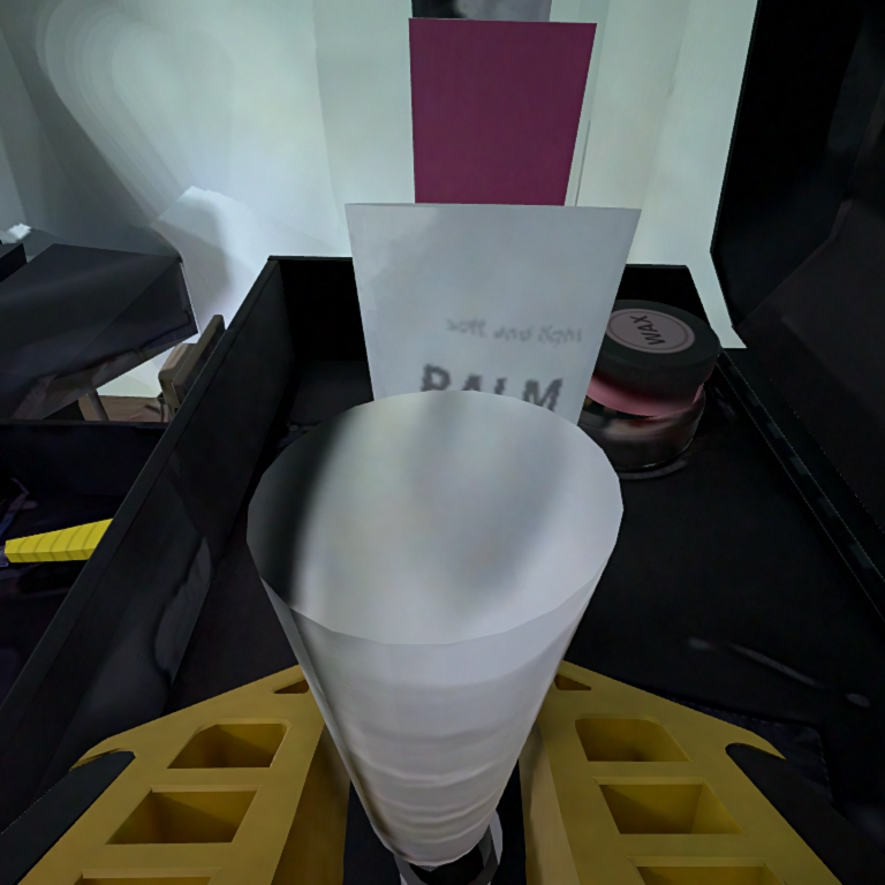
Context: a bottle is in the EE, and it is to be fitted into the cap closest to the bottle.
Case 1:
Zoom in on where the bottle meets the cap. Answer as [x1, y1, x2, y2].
[260, 555, 590, 885]
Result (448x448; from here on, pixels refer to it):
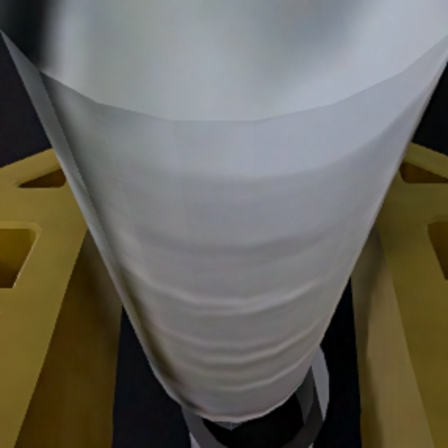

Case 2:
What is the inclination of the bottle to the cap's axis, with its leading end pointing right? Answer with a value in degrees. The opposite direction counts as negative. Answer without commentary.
0

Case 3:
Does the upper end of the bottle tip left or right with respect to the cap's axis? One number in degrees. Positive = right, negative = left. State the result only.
0

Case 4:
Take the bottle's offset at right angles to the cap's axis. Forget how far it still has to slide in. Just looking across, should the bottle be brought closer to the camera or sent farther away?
closer

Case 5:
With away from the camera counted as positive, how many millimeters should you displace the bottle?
-2 mm

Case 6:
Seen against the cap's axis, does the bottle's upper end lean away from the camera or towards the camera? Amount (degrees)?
4° towards

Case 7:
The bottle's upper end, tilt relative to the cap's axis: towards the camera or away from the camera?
towards

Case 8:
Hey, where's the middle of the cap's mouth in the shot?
[254, 382]

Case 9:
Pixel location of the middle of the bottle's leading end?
[229, 362]

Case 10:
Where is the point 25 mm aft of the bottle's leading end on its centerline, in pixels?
[230, 311]

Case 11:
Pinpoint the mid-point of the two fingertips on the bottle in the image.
[237, 160]

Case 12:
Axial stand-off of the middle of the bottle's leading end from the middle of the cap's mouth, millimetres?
3 mm
